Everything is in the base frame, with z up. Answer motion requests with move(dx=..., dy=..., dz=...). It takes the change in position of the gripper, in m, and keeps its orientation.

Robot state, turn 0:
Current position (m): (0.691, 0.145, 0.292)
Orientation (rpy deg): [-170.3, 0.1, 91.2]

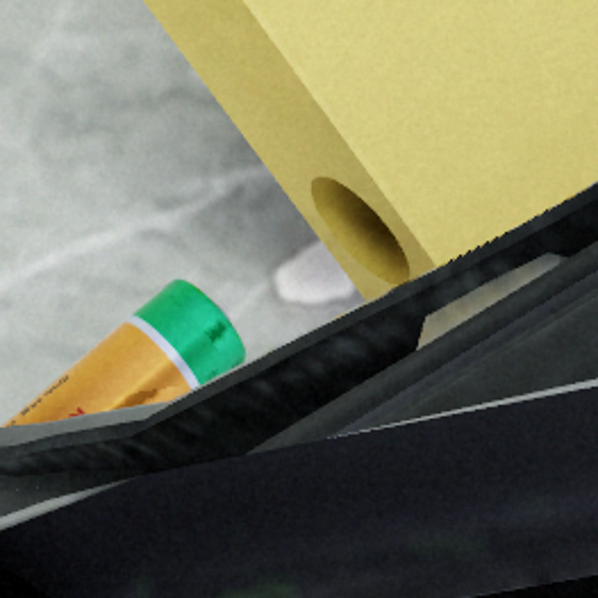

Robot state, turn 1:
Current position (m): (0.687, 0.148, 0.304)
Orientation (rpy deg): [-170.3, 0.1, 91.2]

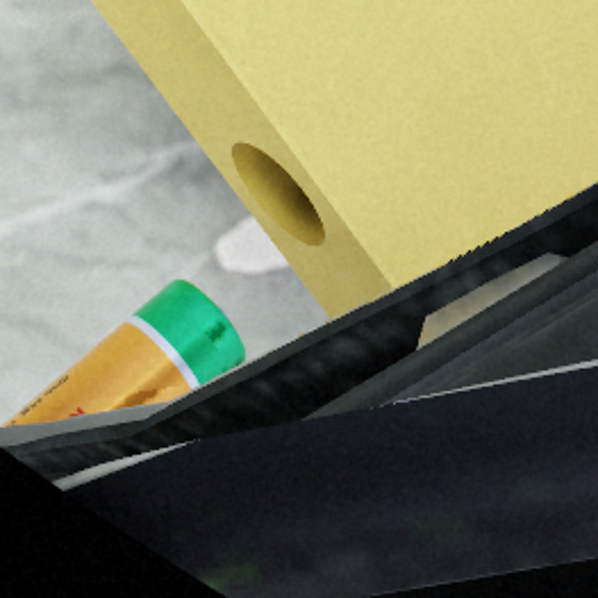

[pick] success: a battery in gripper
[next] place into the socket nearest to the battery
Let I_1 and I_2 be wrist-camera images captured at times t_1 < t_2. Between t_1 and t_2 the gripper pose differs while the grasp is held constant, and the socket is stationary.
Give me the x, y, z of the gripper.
(0.687, 0.148, 0.304)
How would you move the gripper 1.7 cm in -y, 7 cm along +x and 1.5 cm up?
move(dx=0.070, dy=-0.017, dz=0.015)
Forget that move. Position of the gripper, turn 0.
(0.691, 0.145, 0.292)
